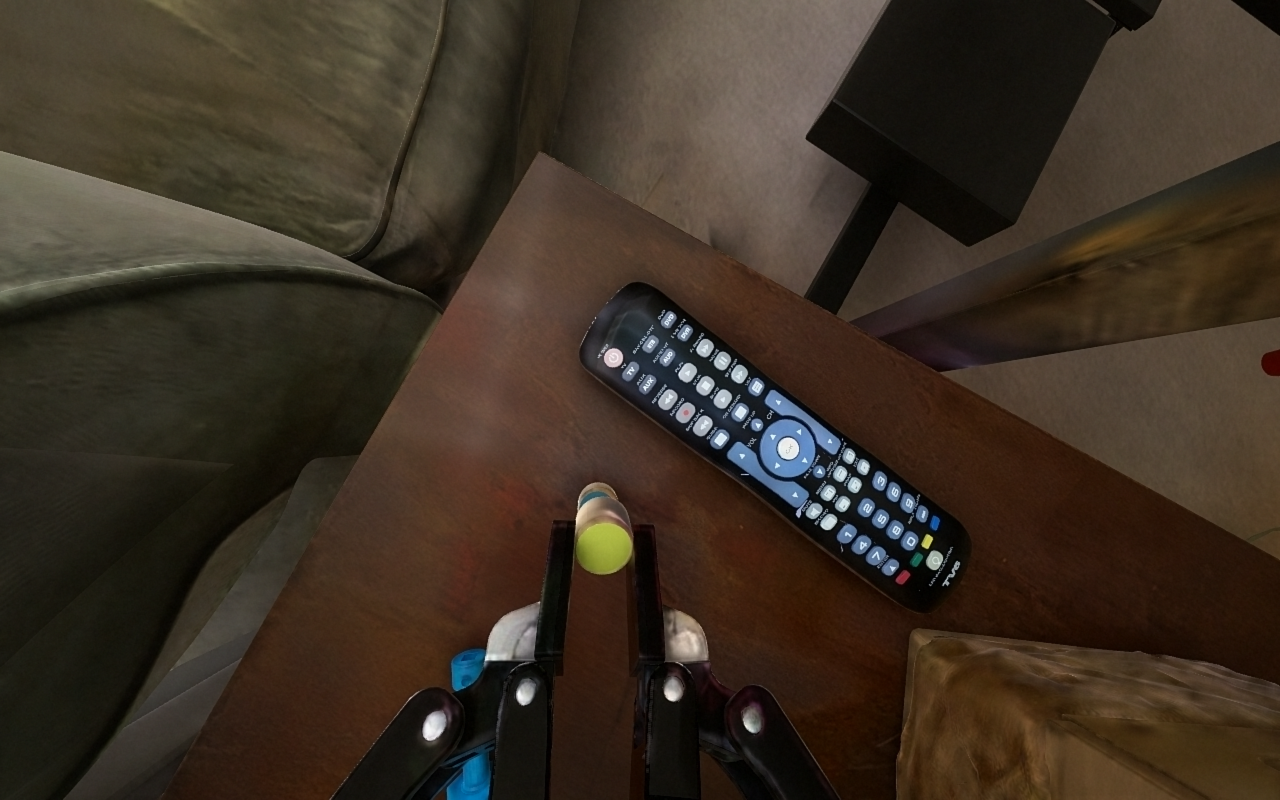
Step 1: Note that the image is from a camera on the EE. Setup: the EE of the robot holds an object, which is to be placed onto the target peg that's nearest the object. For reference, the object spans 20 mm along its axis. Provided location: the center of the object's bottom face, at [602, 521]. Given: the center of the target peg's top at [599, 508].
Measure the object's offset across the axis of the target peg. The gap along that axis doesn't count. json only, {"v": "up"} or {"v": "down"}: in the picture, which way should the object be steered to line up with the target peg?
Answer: {"v": "down"}

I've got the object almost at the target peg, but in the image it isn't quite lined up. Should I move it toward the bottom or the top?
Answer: bottom

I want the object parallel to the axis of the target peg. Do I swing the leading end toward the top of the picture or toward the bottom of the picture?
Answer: Down

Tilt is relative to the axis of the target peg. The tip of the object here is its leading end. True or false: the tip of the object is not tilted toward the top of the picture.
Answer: False

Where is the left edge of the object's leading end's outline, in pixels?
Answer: [575, 521]

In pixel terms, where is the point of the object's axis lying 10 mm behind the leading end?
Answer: [603, 533]

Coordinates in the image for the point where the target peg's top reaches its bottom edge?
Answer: [598, 530]

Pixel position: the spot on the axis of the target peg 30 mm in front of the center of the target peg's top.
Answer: [601, 524]

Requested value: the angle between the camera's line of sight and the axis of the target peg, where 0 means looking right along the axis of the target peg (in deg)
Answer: 10.4

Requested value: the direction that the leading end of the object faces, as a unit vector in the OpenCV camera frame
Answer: [-0.12, -0.11, 0.99]

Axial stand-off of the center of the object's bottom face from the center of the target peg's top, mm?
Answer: Unclear when looking along the axis: probably 21 to 41 mm. A side view would help.

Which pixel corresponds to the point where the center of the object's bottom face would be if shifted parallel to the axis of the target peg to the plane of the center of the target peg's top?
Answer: [599, 504]
